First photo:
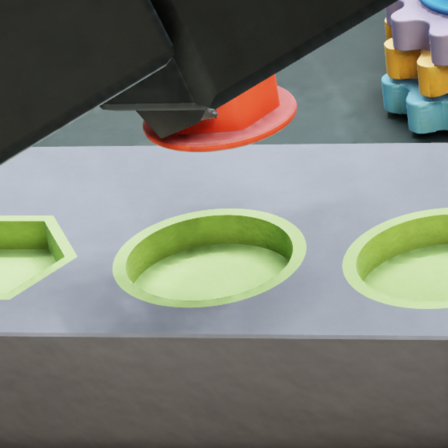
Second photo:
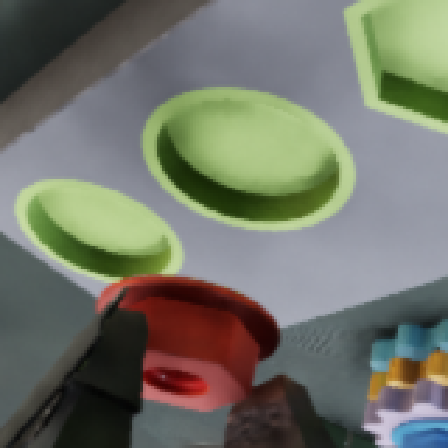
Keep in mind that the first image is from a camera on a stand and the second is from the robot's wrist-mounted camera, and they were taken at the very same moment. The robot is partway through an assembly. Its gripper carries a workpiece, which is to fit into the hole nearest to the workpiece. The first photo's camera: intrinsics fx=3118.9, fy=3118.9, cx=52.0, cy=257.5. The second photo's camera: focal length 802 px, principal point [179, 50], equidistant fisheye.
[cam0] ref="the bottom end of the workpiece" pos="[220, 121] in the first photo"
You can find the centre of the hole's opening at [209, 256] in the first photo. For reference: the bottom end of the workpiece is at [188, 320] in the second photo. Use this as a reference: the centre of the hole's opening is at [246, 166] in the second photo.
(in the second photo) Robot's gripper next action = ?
Tilt the workpiece's back end 4° left, pivoting on its leading end. Move the workpiece 2.4 mm right and 6.5 mm closer to the camera. Then slide it straight in.
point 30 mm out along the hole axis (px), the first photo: [192, 141]
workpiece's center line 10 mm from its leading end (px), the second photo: [178, 368]
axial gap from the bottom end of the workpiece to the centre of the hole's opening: 34.1 mm
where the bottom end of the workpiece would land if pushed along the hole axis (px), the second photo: [230, 181]
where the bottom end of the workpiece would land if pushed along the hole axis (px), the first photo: [239, 252]
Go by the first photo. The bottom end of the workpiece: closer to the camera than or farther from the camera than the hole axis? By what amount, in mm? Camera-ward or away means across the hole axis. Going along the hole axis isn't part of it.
closer, 0.2 mm
